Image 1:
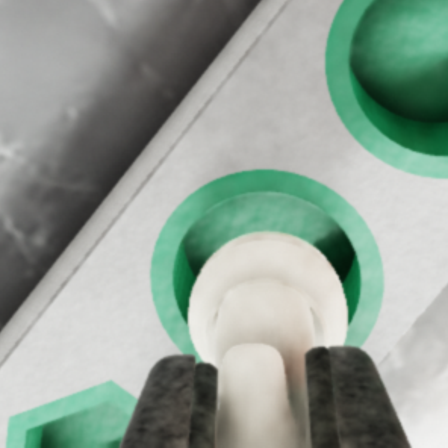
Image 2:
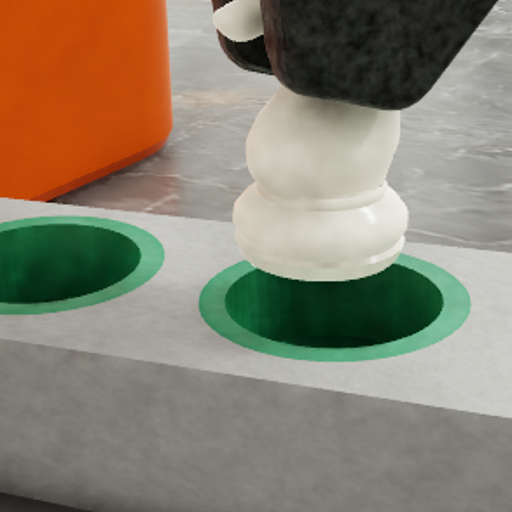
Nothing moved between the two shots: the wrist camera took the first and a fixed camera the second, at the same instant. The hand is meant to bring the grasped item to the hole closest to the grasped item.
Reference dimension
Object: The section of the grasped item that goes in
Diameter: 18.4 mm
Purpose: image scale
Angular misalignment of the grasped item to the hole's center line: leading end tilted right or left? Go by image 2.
Left
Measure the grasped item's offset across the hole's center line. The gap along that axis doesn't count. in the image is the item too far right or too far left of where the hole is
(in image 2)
too far left
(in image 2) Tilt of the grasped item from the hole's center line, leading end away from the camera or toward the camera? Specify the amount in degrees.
1° toward
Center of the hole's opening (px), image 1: (266, 280)
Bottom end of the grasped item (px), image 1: (268, 295)
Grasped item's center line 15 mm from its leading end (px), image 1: (264, 382)
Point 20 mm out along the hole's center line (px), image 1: (259, 386)
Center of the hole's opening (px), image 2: (332, 298)
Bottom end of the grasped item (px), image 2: (318, 251)
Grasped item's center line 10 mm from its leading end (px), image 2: (322, 161)
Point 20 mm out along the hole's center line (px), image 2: (334, 121)
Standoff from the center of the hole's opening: 5.6 mm
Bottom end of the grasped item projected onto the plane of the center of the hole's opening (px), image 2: (318, 298)
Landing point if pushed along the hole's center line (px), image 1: (270, 269)
